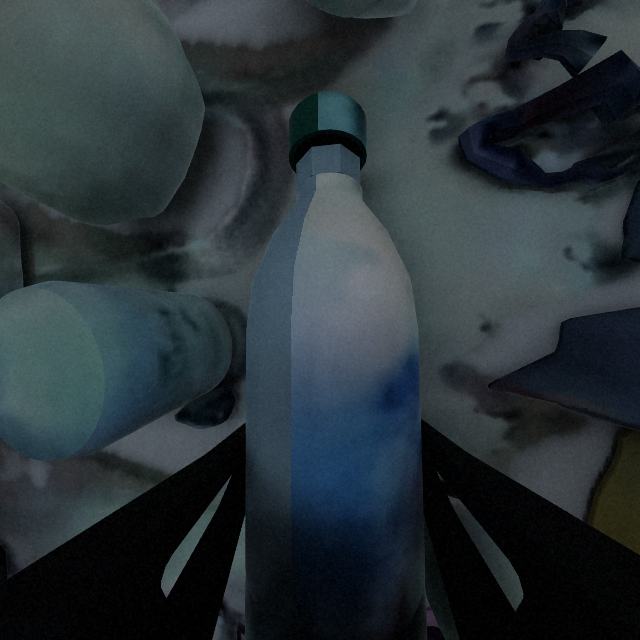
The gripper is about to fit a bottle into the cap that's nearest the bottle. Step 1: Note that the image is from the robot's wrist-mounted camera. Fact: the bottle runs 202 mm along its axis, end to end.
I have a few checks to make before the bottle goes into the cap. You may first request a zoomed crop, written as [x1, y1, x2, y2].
[160, 110, 470, 420]
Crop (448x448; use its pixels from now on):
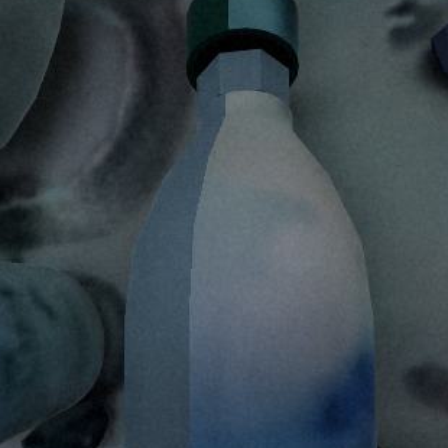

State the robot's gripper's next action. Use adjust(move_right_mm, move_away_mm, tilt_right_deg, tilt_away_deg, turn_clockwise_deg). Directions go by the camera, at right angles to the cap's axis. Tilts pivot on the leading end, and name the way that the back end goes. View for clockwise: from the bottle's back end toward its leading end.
adjust(-0.4, -0.4, 0, 5, 0)
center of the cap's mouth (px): x=242, y=74
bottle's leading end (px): x=243, y=87
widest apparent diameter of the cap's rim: 100 px
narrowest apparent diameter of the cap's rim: 69 px
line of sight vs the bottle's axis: 53 deg
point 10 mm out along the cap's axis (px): x=242, y=107
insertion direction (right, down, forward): [-0.01, -1.00, -0.04]
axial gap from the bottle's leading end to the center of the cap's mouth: 3.6 mm
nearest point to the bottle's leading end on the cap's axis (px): x=242, y=86
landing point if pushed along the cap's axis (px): x=243, y=75
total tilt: 5 deg
